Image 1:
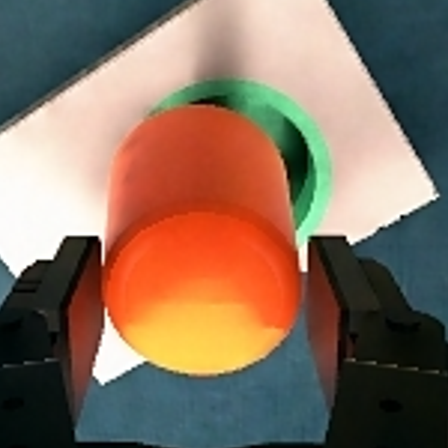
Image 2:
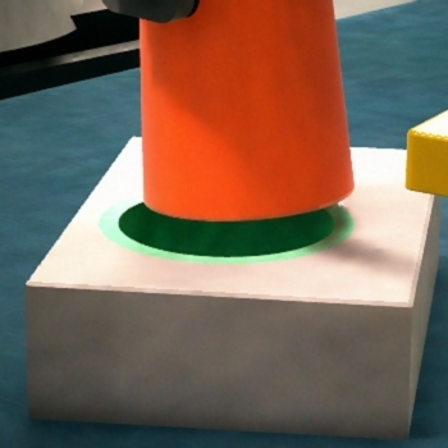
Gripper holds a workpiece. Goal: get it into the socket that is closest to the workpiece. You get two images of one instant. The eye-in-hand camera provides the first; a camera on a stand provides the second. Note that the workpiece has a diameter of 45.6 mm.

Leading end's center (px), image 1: (197, 189)
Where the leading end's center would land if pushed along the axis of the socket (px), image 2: (248, 213)
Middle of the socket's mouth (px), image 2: (226, 221)
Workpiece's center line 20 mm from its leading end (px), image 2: (243, 102)
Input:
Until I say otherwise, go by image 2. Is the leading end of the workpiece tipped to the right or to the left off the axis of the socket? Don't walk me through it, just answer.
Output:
Right
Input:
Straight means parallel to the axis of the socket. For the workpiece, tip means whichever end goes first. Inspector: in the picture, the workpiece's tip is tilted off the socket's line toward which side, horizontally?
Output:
Right
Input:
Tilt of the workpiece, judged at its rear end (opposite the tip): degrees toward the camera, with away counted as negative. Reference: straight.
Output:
-3.0°
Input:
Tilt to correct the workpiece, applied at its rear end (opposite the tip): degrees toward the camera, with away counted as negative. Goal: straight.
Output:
3.0°
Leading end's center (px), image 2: (249, 193)
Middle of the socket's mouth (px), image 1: (226, 182)
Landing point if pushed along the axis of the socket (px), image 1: (198, 183)
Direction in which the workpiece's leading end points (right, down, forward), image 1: [0.03, -0.43, 0.90]
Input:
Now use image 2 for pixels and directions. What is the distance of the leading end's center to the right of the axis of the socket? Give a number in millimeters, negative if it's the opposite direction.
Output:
+4.7
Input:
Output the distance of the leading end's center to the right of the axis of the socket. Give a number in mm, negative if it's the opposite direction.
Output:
+4.7
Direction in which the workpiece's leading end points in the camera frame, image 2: [0.06, 0.96, 0.26]
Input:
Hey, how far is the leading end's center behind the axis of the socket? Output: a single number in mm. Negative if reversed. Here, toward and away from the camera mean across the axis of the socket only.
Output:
+5.9
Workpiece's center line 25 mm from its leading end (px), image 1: (196, 233)
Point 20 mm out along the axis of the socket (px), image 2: (227, 131)
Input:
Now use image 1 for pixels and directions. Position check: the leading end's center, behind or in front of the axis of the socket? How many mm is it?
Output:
0.3 mm behind
